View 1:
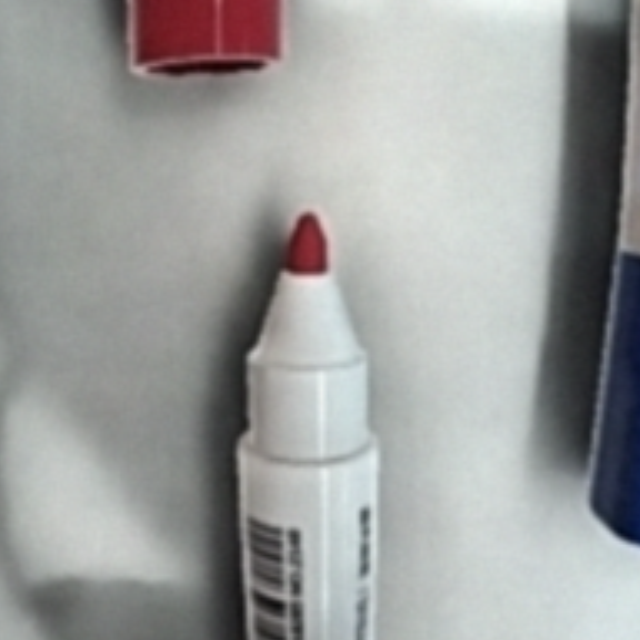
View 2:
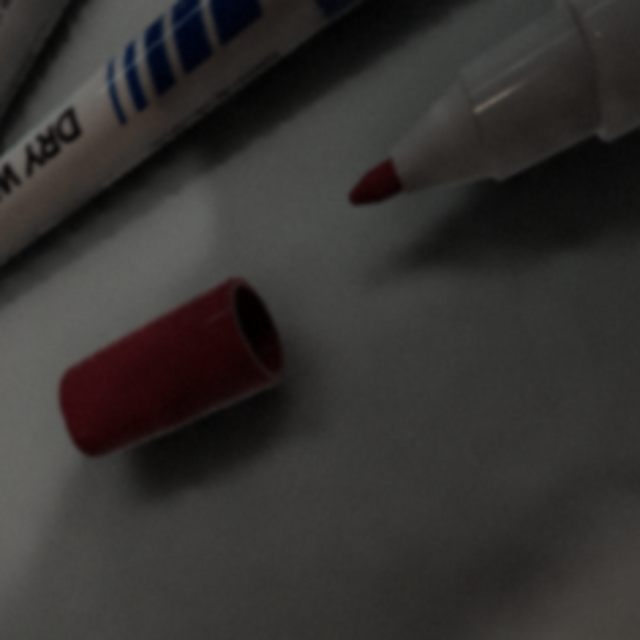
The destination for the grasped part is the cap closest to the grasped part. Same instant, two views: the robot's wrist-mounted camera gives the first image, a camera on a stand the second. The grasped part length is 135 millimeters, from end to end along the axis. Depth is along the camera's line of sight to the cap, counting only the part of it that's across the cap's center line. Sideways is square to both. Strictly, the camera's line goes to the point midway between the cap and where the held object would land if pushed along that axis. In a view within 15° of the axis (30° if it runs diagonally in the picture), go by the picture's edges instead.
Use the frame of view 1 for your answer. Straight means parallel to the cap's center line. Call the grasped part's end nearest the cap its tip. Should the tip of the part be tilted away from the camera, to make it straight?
No
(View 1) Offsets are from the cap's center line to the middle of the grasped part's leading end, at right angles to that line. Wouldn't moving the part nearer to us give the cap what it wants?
No
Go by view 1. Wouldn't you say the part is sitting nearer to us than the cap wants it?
Yes
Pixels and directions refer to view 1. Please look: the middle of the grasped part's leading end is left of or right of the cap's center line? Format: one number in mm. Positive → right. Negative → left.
10
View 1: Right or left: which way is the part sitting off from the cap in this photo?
right
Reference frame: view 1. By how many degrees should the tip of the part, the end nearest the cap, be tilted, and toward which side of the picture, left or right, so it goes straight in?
1.8° to the left
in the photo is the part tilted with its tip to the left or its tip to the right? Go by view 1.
right
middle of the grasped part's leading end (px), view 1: (308, 212)
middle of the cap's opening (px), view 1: (207, 67)
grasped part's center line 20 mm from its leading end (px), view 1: (307, 407)
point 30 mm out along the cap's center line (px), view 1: (218, 356)
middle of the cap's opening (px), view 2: (259, 328)
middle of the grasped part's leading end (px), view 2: (349, 201)
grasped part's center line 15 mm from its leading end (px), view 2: (485, 123)
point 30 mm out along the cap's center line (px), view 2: (516, 204)
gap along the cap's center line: 15 mm
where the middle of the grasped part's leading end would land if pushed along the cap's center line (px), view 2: (240, 262)
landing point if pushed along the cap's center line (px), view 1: (307, 60)
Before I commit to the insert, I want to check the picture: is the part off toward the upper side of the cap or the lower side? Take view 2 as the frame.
It's off toward the upper side in the picture.
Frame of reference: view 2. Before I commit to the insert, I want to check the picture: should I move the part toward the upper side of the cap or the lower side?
Move it toward the lower side in the picture.
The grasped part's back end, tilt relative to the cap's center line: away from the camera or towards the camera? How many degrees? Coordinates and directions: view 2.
2.6° towards
